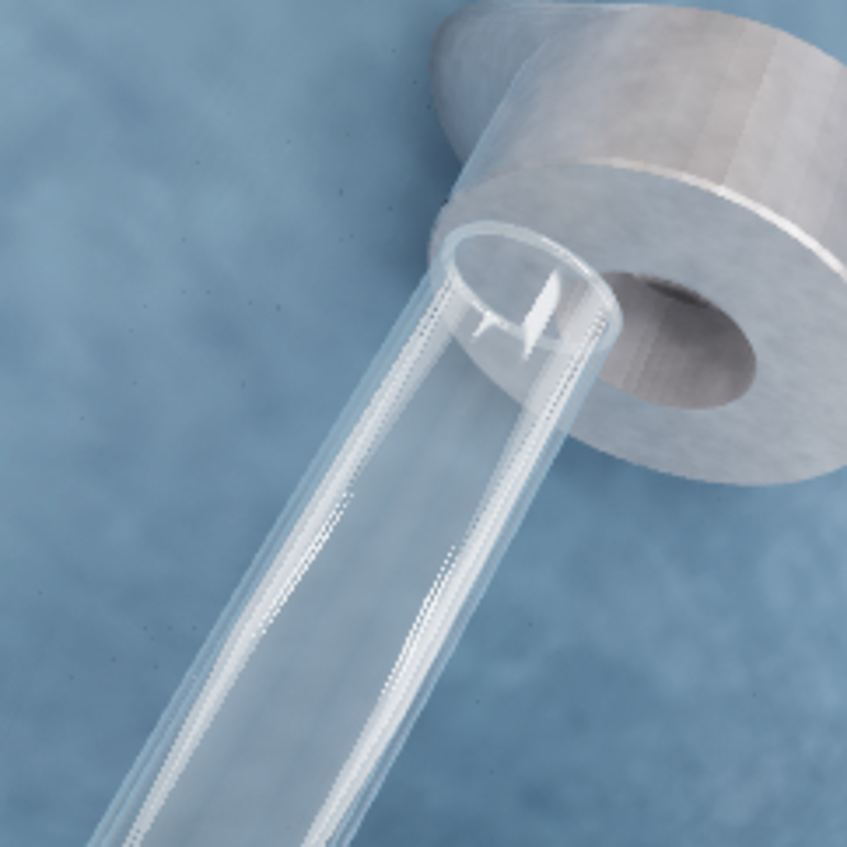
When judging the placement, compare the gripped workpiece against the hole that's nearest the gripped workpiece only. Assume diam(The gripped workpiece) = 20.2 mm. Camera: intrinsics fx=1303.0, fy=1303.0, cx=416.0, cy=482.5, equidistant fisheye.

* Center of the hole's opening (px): (654, 343)
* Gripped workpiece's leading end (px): (533, 285)
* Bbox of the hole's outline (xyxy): [555, 271, 756, 408]
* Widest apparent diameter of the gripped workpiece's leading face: 197 px
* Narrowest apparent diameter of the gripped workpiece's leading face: 97 px
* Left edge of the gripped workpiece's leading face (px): (445, 242)
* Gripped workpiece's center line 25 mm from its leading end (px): (420, 486)
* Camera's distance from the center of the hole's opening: 14.3 cm
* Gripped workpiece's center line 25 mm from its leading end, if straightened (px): (436, 485)
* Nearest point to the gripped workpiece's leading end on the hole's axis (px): (640, 379)
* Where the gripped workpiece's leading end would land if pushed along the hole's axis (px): (550, 250)

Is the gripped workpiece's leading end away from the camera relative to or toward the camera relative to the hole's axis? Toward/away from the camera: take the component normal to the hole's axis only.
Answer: Toward

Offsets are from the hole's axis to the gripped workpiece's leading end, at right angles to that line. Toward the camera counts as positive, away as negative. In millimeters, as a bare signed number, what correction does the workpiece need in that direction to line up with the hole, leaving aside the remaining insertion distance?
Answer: -8

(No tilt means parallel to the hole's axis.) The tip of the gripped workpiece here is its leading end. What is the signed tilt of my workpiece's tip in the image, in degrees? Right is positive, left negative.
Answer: 3.4°

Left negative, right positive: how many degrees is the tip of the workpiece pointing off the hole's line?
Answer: 3.4°

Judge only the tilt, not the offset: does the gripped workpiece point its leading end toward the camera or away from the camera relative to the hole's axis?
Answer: Toward

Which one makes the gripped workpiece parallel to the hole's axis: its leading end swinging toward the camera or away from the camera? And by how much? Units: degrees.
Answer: 4.7° away
